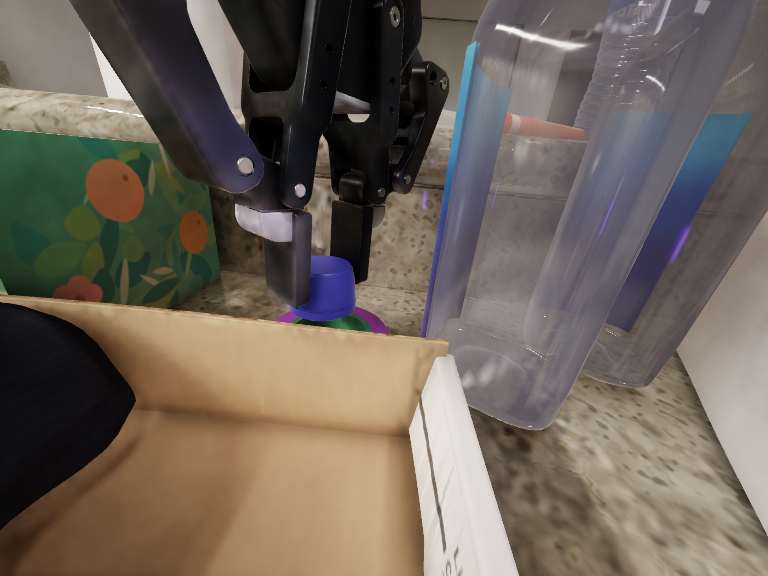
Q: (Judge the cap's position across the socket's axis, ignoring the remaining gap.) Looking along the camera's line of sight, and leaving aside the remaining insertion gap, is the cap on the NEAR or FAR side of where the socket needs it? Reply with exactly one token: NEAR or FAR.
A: FAR
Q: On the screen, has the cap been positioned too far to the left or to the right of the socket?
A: It has been positioned too far to the left.
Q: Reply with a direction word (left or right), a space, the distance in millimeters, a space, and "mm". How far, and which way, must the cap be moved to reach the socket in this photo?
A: right 3 mm
